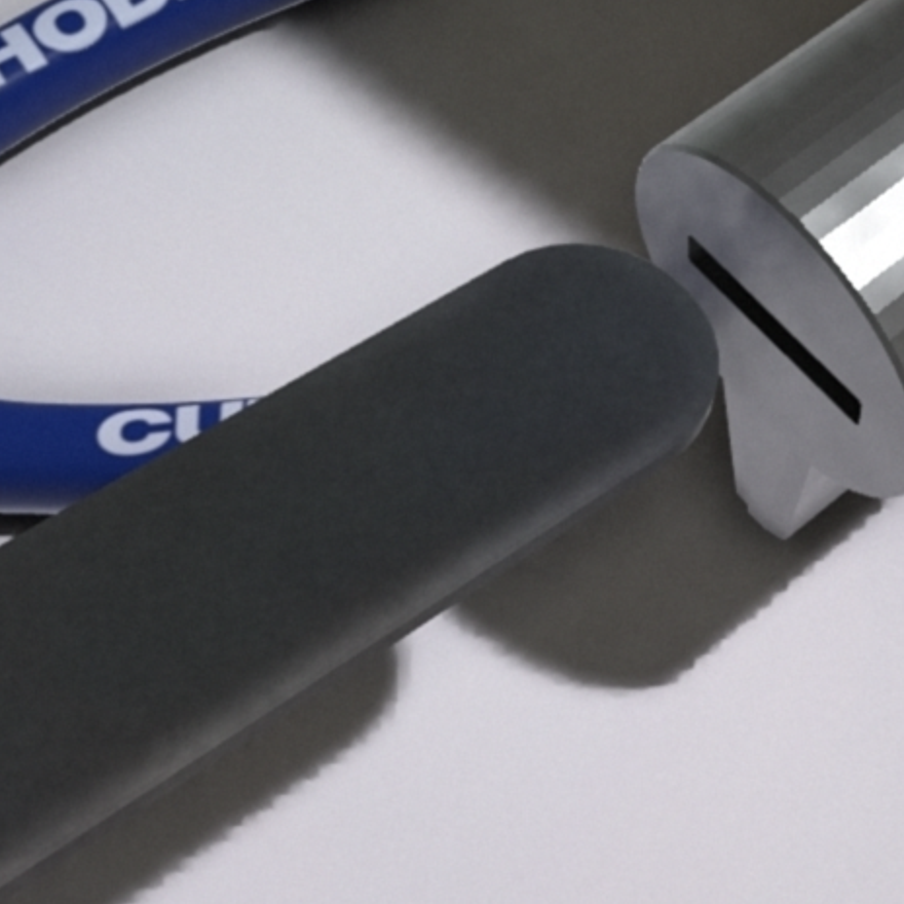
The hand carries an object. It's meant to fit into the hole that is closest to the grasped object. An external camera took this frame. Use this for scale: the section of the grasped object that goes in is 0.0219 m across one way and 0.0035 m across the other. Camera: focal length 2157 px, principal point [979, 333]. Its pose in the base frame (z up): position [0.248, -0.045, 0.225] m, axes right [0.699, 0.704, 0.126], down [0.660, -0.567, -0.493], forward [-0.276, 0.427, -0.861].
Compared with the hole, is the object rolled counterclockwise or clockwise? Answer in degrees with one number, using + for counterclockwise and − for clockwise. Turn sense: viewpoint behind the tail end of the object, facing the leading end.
-3

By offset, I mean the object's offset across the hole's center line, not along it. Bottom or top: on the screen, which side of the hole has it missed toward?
top

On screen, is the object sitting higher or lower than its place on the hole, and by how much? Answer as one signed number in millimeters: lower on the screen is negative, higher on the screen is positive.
+6.6 mm

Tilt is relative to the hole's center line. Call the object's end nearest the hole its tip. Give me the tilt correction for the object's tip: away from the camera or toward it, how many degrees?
Toward the camera, 7°

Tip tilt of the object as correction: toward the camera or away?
As correction, the tip should be tilted 7° toward the camera.

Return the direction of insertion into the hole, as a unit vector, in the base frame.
[0.00, 1.00, 0.00]

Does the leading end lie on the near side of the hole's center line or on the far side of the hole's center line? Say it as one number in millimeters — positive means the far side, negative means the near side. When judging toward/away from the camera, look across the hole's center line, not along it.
-9.0

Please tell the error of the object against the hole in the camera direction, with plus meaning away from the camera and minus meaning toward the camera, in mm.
-9.0 mm

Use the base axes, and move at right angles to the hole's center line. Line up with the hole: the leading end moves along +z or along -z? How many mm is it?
10.8 mm -z

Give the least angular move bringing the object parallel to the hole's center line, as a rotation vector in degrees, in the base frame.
[8, 0, 2]

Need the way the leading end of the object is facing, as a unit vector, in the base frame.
[0.03, 0.99, -0.13]

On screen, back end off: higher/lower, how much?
Higher, 4°

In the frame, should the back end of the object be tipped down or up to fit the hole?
down

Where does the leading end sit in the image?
[687, 299]

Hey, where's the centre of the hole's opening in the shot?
[773, 329]

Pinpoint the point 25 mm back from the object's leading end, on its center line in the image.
[442, 448]

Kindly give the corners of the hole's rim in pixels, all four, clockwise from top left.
[688, 232], [862, 403], [858, 427], [687, 259]

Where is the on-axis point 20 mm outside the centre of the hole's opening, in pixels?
[601, 460]

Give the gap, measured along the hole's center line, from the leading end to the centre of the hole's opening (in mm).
8.0

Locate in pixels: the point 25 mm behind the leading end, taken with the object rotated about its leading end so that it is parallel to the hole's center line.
[449, 474]

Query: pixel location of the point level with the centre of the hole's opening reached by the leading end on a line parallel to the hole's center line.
[757, 247]

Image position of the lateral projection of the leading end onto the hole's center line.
[705, 380]

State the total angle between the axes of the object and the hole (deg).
8
